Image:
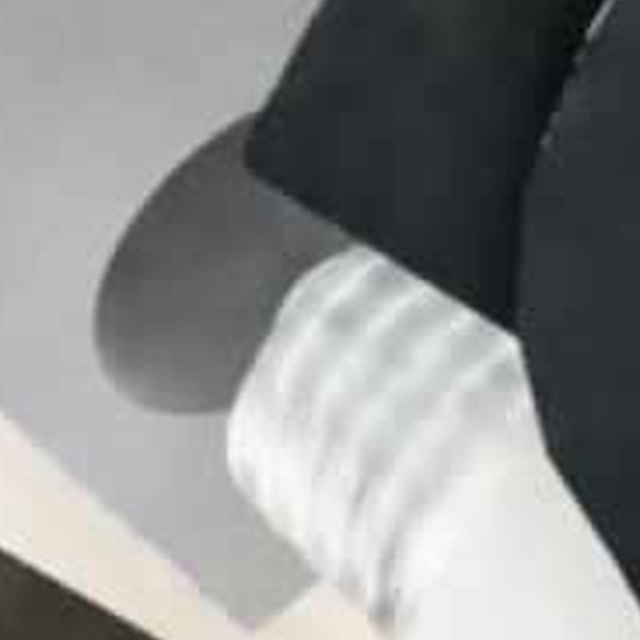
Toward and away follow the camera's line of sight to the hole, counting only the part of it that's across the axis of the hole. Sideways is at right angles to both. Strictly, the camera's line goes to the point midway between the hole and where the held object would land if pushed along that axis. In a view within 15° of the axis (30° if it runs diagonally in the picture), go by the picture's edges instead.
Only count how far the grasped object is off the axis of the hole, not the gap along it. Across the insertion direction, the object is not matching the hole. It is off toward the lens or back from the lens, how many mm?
Back from the lens, 4.7 mm.
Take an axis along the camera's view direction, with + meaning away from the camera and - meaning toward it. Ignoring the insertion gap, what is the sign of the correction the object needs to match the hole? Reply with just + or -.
-
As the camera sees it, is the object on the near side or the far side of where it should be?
the far side
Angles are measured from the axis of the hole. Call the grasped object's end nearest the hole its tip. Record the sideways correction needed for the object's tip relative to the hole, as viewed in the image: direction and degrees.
Right, 6°
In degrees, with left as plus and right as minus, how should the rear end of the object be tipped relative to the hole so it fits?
+6°
